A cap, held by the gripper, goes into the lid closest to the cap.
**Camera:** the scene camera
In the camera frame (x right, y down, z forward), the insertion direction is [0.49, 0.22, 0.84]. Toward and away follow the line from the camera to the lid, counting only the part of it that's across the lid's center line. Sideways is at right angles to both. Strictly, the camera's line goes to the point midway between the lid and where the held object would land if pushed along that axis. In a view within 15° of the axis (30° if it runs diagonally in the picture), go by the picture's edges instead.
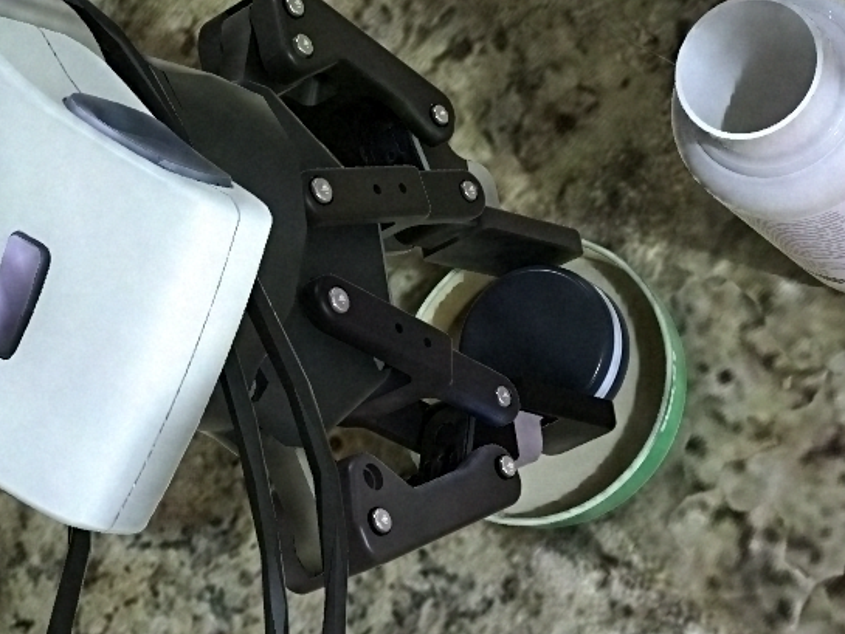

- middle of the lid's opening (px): (529, 377)
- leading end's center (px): (554, 356)
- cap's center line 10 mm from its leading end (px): (537, 347)
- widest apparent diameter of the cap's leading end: 164 px
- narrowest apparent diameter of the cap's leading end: 146 px
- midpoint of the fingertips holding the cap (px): (571, 343)
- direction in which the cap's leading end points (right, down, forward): [0.51, 0.23, 0.83]
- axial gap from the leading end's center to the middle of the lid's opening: 2.2 mm
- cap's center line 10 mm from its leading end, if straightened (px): (538, 347)
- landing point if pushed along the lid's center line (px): (557, 358)
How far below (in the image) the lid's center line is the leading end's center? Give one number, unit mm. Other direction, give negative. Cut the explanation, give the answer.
-7.5
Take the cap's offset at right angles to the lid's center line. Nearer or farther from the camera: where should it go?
farther
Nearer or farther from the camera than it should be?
nearer
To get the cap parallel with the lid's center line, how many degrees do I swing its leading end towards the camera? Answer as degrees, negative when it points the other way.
-1
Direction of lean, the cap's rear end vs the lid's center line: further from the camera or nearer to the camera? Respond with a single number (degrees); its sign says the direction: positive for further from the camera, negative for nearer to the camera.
1
